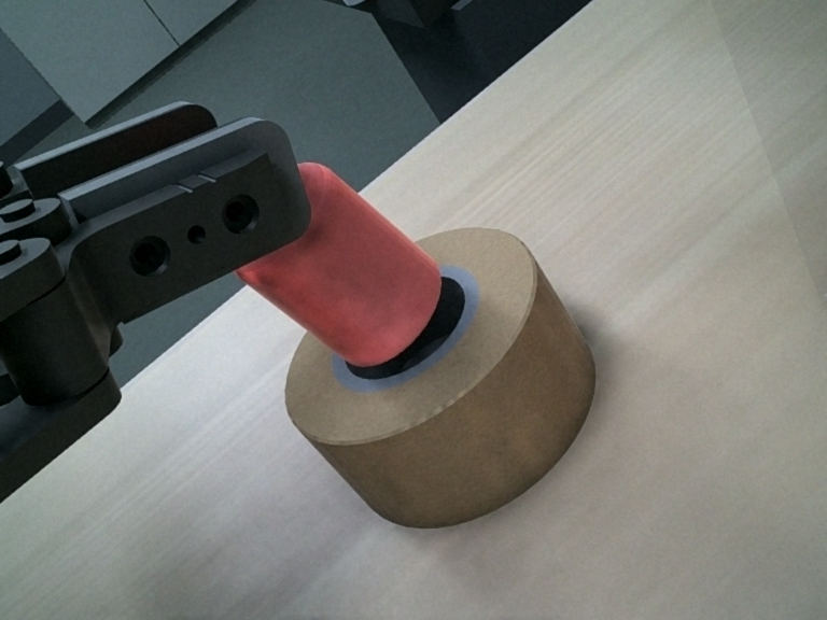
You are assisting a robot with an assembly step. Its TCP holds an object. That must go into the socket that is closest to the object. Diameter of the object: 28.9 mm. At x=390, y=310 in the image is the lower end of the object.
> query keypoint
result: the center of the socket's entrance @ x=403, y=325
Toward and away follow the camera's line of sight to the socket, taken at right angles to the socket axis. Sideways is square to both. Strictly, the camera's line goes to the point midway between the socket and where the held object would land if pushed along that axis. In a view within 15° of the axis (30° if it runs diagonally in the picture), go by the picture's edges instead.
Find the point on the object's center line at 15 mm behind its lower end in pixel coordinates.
x=344, y=272
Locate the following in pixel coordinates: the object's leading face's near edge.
x=415, y=342
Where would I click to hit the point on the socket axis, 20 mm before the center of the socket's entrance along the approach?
x=354, y=261
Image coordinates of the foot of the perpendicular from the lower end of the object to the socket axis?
x=390, y=308
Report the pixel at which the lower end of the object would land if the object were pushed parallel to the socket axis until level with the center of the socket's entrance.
x=403, y=327
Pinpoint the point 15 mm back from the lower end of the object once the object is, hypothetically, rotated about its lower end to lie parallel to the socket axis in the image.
x=353, y=261
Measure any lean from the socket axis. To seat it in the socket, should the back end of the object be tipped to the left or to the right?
right
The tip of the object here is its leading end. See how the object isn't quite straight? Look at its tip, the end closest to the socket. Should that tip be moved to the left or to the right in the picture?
Left
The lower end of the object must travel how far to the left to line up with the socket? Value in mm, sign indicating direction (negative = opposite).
0
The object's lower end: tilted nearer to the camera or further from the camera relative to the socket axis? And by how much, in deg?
further, 4.2°
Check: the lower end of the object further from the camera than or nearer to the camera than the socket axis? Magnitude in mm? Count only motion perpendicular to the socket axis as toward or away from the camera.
0 mm
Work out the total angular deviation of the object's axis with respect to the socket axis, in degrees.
11.9°
